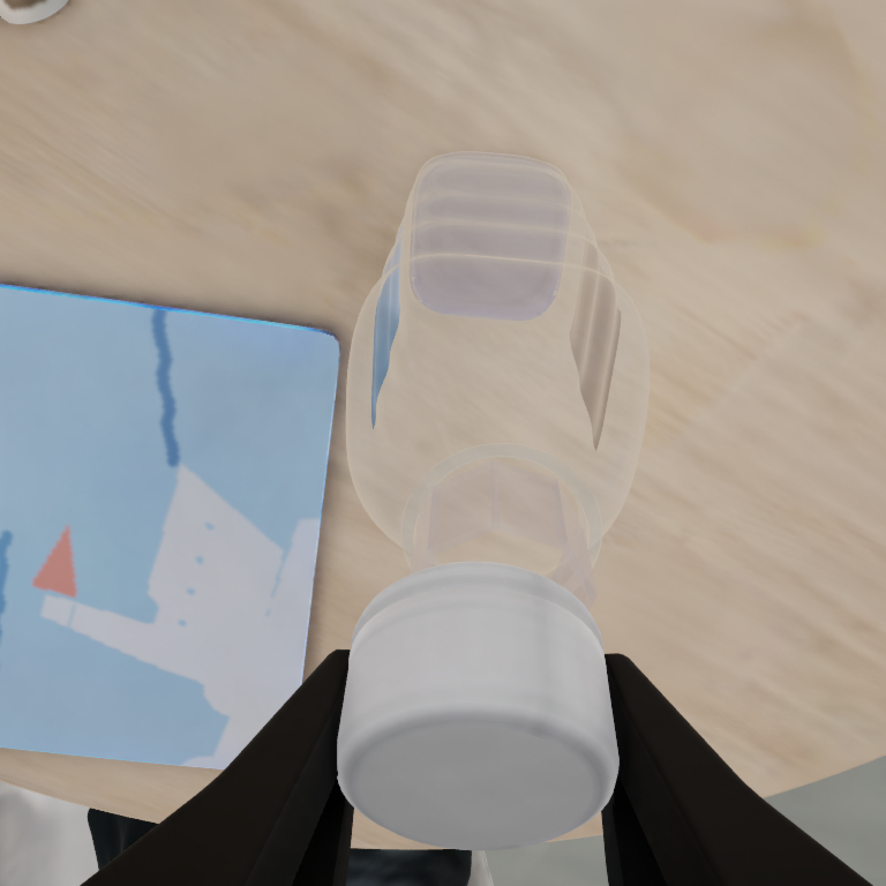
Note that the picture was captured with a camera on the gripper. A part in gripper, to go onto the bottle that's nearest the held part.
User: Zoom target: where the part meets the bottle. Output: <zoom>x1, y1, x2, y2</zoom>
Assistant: <zoom>270, 460, 690, 880</zoom>
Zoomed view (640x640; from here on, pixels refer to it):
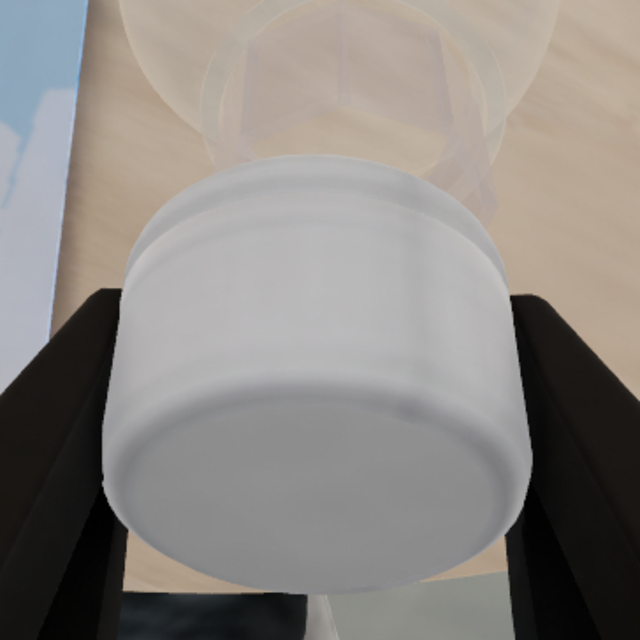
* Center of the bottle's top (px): (352, 213)
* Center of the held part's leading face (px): (315, 267)
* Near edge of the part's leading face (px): (309, 142)
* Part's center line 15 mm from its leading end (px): (313, 423)
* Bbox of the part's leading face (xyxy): [137, 142, 496, 371]
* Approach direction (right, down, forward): [0.03, -0.47, 0.88]
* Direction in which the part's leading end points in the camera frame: [0.04, -0.63, 0.78]
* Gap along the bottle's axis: 9 mm
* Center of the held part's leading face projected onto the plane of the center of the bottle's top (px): (314, 199)
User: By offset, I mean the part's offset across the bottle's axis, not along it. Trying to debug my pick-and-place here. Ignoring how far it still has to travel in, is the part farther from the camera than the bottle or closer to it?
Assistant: Closer
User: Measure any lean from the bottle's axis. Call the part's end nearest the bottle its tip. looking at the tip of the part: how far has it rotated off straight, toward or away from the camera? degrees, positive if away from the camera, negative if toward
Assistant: -11°
